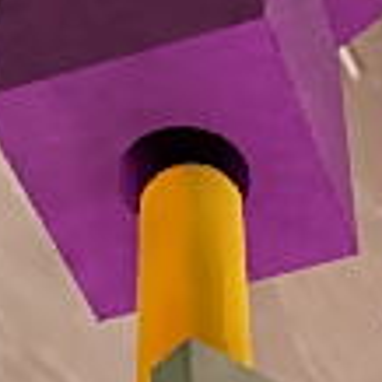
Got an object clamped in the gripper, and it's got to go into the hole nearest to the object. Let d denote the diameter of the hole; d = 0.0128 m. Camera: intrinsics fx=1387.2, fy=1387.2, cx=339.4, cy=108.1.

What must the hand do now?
Tilt the object's back end 3° to the left and 3° nearer to the camera, pivoting on its leading end. Move the object 3 mm further from the camera. Then guide it straight in.
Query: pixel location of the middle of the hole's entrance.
(183, 180)
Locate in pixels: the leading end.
(190, 185)
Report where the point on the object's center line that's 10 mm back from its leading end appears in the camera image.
(192, 264)
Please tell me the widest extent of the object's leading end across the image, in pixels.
87
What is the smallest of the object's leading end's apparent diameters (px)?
63
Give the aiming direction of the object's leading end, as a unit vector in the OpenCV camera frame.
[-0.10, -0.64, 0.77]
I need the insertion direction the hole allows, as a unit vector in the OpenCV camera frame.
[-0.06, -0.59, 0.81]
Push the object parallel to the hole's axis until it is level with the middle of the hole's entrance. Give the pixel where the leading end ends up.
(192, 152)
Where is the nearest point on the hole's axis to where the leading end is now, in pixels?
(181, 213)
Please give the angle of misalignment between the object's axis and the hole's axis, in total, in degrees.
4
